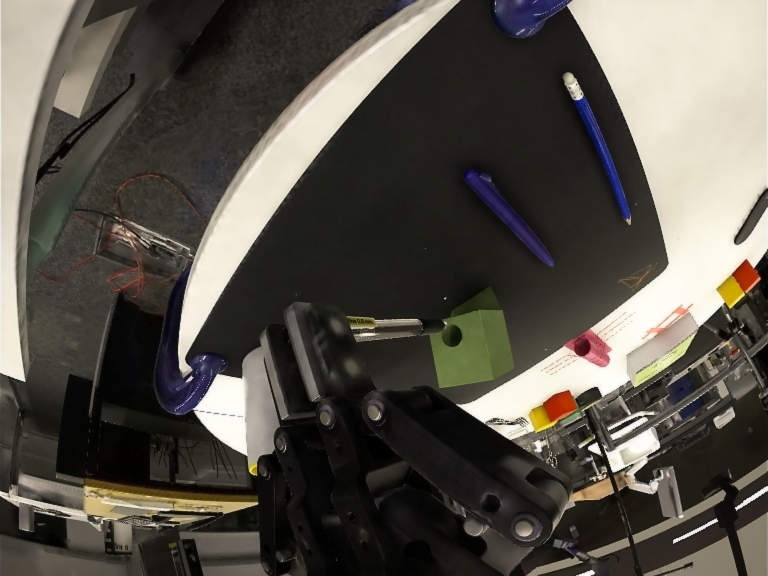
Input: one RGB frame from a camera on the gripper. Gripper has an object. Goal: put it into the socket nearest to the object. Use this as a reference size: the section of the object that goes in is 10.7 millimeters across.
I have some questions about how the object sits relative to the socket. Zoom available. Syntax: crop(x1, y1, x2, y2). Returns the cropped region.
crop(370, 260, 470, 360)
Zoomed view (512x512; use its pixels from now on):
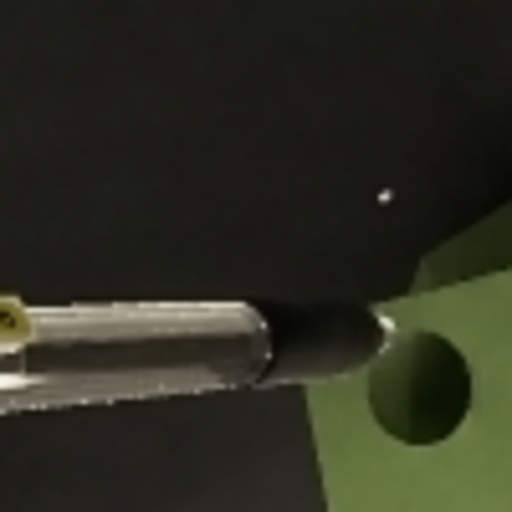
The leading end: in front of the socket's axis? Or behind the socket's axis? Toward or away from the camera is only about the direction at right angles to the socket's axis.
behind
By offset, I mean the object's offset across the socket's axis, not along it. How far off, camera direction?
1.8 mm too far from the camera.
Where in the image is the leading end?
[385, 332]
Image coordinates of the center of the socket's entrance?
[418, 388]
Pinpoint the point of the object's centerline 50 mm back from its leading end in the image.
[188, 346]
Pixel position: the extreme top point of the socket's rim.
[413, 330]
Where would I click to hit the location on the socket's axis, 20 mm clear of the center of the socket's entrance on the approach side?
[350, 396]
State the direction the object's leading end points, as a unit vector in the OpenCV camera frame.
[0.58, 0.06, 0.82]
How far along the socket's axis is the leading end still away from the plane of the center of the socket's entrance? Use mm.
5.2 mm
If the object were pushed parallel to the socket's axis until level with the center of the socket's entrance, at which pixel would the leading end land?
[402, 331]
